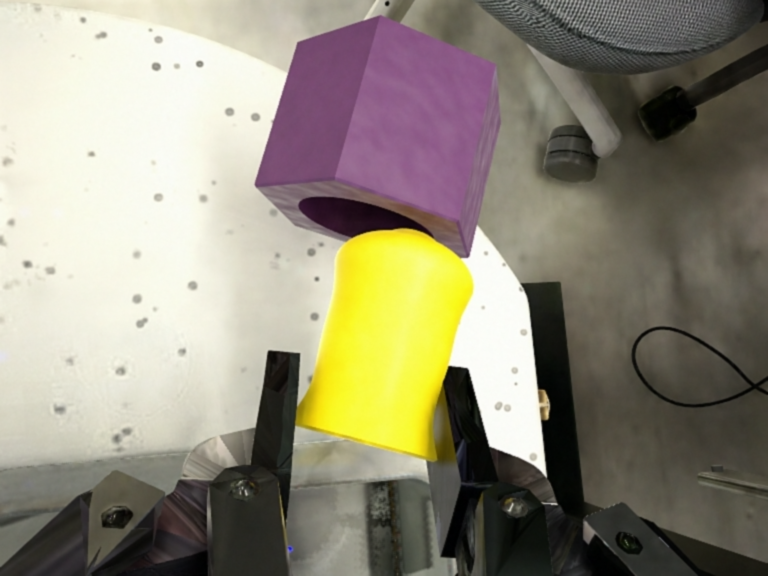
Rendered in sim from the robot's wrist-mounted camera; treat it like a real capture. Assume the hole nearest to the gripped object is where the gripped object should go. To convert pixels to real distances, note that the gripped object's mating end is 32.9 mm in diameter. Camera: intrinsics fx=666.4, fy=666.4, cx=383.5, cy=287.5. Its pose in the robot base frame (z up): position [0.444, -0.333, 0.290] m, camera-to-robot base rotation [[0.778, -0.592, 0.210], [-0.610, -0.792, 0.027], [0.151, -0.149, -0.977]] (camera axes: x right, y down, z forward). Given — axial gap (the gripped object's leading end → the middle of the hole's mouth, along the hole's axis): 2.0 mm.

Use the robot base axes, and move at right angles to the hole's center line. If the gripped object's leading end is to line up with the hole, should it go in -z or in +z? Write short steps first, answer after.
Move right ≈ -12.0 mm, along [0.61, -0.79, 0.09]
Move away from the camera ≈ 9.4 mm, along [0.06, -0.07, -1.00]
z: -12.0 × 0.09 + 9.4 × -1.0 = -10.5 mm
Answer: -z

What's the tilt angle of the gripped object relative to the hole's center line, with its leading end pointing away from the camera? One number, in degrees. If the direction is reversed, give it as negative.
+3

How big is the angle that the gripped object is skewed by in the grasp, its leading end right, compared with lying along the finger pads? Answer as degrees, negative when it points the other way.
+10

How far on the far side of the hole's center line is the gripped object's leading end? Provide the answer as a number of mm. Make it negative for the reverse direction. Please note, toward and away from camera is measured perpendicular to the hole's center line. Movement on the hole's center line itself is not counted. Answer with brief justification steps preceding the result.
Leading end at (414, 234), hole at (366, 224)
Gap along the axis ≈ 2.0 mm
Pushed straight in, it lands at (416, 226)
Its miss has a component of 10.6 px toward the camera
Scale that way ≈ 1.13 px/mm
Offset = 10.6 / 1.13 = 9.4 mm
Answer: -9.4

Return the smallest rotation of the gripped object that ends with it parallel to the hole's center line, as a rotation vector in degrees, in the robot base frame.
[2, -2, 1]

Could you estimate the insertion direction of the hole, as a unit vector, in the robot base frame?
[0.79, 0.61, 0.00]
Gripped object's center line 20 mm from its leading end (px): (393, 314)
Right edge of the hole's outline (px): (433, 241)
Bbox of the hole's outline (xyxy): [298, 196, 433, 248]
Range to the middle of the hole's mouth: 16.8 cm
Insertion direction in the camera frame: [0.25, -0.95, 0.18]
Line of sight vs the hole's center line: 75 degrees
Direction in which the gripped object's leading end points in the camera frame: [0.25, -0.94, 0.23]
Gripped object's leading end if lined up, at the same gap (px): (364, 231)
